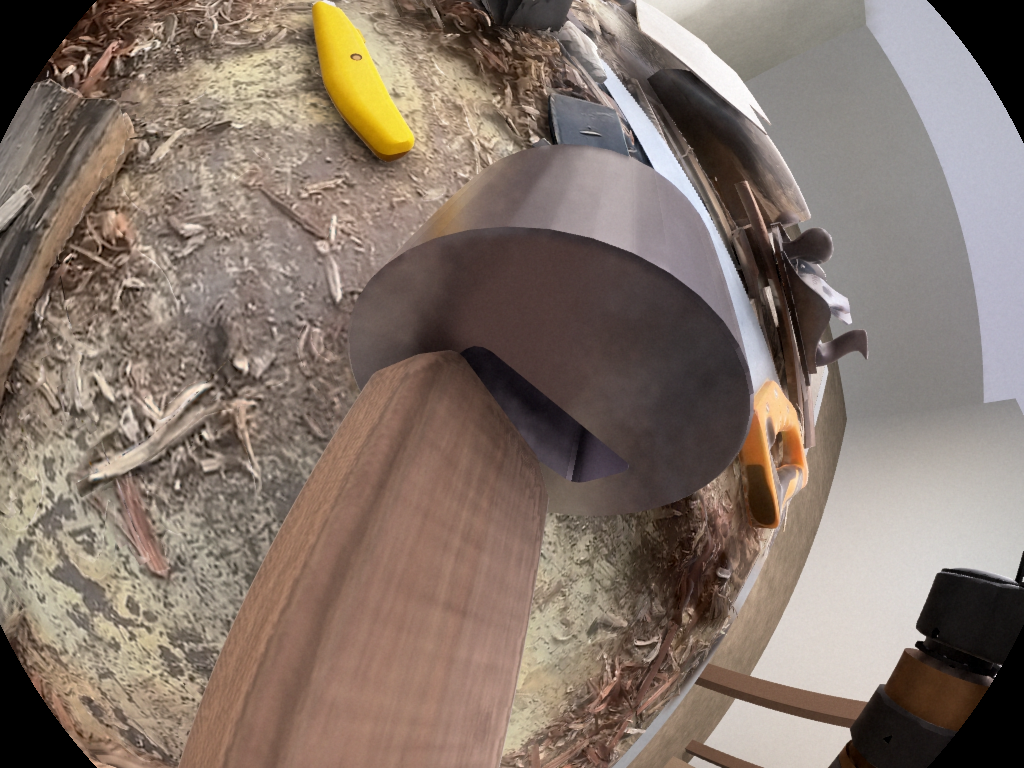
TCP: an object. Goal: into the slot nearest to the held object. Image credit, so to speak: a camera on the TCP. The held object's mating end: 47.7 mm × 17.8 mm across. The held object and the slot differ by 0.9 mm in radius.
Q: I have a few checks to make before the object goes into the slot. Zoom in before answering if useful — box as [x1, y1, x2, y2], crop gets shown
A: [230, 168, 830, 768]
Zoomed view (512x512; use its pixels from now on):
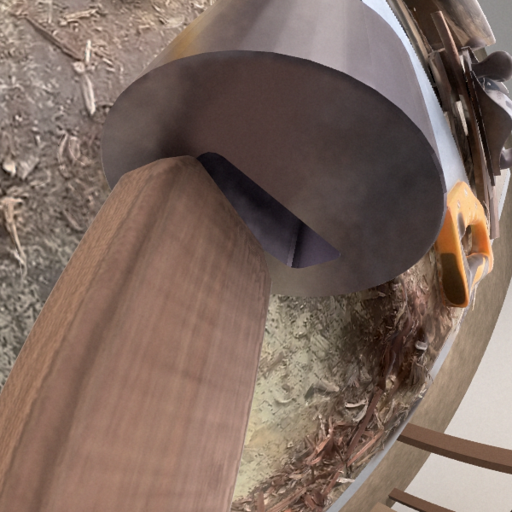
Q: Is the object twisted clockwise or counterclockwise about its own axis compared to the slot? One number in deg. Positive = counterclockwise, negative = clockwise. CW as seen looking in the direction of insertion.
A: -17
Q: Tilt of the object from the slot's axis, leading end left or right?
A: Left
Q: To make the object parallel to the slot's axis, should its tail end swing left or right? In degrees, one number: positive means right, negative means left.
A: -3
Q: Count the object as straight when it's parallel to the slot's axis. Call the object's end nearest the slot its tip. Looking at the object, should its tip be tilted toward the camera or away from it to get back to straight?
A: toward
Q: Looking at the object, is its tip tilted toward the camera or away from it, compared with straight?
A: away
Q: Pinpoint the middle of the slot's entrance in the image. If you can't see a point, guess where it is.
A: (260, 221)
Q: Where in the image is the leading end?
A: (210, 213)
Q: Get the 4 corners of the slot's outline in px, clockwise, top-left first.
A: (167, 180), (210, 145), (344, 256), (293, 270)
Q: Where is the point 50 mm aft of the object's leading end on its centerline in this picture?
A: (149, 406)
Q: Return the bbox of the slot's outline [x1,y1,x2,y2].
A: [167, 145, 344, 270]
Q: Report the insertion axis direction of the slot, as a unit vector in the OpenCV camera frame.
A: [0.26, -0.73, 0.64]
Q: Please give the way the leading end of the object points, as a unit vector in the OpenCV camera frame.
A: [0.17, -0.65, 0.74]
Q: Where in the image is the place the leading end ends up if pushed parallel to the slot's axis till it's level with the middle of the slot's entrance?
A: (213, 207)
